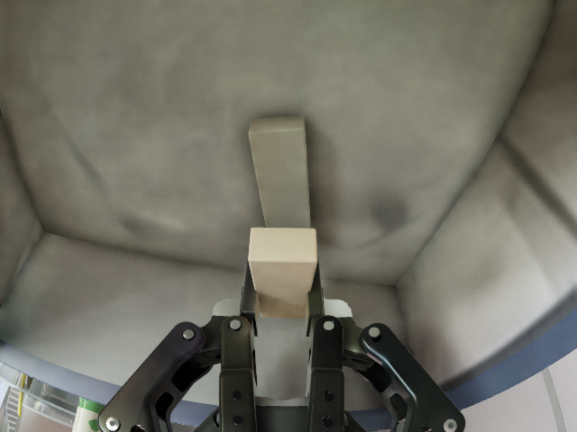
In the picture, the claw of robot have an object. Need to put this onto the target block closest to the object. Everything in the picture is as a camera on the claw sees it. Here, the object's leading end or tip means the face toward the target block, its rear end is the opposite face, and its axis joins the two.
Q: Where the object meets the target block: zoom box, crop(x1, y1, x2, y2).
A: crop(120, 80, 430, 390)
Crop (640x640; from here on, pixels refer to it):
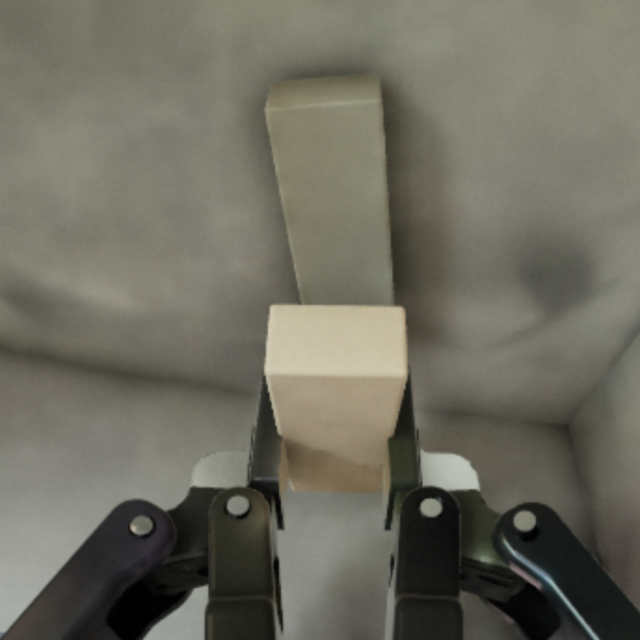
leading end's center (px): [336, 391]
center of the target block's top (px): [339, 241]
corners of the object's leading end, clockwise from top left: [269, 302], [405, 304], [378, 445], [293, 444]
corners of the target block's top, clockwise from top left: [262, 107], [383, 97], [396, 341], [308, 346]
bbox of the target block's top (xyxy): [262, 97, 396, 346]
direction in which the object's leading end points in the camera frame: [0.01, -0.81, 0.58]
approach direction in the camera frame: [0.00, -0.68, 0.74]
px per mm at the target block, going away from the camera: 3.2
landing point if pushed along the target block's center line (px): [338, 306]
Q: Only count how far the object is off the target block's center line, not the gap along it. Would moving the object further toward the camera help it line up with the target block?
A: Yes
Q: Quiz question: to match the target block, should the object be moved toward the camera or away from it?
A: Toward it
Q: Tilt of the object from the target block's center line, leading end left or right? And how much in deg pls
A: 0°
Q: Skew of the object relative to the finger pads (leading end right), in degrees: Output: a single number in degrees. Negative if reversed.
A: 0
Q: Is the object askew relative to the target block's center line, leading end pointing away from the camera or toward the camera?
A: toward
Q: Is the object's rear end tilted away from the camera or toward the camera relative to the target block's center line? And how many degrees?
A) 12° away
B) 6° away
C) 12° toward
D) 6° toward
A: A
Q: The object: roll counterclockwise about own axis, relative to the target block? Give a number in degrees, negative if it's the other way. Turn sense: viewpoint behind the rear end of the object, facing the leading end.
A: -6
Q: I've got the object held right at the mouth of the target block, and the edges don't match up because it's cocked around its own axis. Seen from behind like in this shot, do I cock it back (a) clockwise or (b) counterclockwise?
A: b
